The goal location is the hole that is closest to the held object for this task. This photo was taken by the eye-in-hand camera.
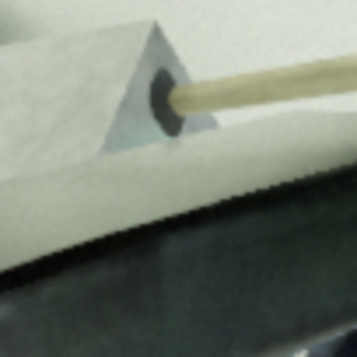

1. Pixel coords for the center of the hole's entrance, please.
[168, 103]
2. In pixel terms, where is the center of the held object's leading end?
[180, 101]
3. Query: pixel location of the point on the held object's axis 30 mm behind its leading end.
[316, 80]
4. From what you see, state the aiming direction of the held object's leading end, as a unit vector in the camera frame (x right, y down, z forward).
[-0.76, 0.13, 0.63]
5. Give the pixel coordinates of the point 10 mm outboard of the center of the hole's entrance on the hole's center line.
[221, 94]
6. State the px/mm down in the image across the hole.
6.0
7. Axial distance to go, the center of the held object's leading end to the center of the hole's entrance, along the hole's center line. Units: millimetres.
2.4 mm
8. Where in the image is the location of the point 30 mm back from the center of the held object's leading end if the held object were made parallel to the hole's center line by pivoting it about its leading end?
[347, 75]
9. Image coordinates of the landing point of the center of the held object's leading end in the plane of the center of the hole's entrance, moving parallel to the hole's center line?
[167, 102]
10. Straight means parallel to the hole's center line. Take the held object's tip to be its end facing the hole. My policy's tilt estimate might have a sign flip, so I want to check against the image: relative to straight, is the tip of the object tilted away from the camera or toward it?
The tip is tilted away from the camera.
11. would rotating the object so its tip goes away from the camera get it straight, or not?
no
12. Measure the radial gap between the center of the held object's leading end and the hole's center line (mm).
0.2 mm
